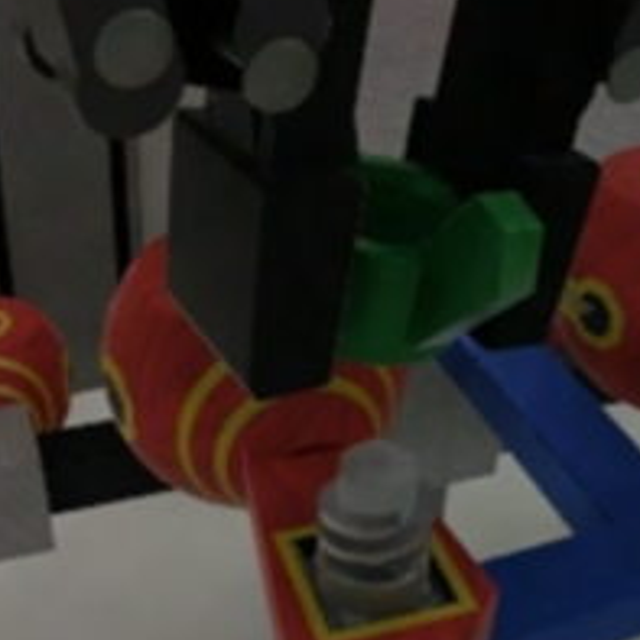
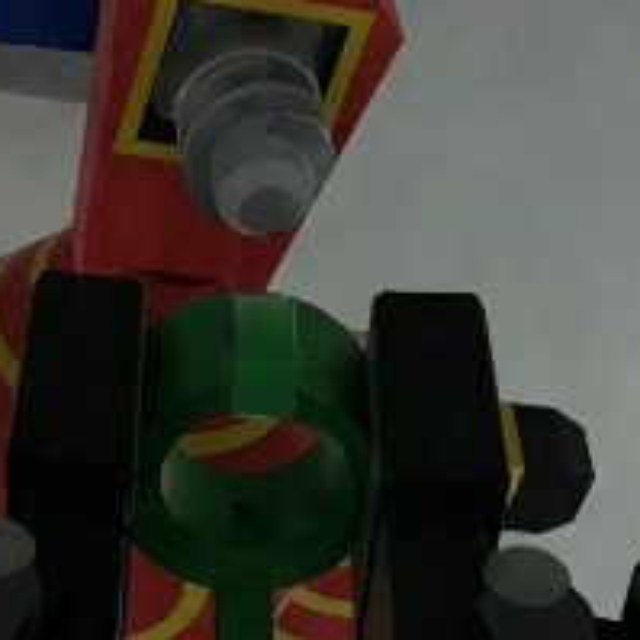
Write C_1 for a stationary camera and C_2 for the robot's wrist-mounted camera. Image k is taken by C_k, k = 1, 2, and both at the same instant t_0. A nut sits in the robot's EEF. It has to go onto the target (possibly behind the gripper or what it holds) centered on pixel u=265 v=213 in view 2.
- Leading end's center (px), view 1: (360, 306)
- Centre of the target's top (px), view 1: (379, 451)
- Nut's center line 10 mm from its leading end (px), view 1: (383, 211)
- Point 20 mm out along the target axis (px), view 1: (393, 250)
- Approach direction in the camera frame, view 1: [-0.09, 0.78, 0.62]
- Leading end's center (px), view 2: (244, 393)
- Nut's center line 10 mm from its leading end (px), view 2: (248, 482)
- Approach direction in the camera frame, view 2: [-0.06, -0.71, 0.71]
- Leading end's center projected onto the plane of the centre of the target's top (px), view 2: (231, 289)
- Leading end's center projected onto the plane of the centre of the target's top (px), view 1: (355, 405)
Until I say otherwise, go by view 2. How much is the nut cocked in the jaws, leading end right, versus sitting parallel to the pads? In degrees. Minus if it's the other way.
-1
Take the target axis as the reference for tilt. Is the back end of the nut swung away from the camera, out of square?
No
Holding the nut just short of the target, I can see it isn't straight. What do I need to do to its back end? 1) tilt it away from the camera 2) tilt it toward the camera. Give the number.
1
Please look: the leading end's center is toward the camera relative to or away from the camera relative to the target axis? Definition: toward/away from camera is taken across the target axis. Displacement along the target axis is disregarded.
Away
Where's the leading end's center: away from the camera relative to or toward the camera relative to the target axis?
Away
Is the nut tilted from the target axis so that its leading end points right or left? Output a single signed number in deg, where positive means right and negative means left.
2
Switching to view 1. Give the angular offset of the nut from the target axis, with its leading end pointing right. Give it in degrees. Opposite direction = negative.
-8
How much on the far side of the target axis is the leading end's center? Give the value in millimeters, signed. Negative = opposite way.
7.1
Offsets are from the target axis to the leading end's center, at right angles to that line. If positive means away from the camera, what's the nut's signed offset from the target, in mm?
+7.1 mm
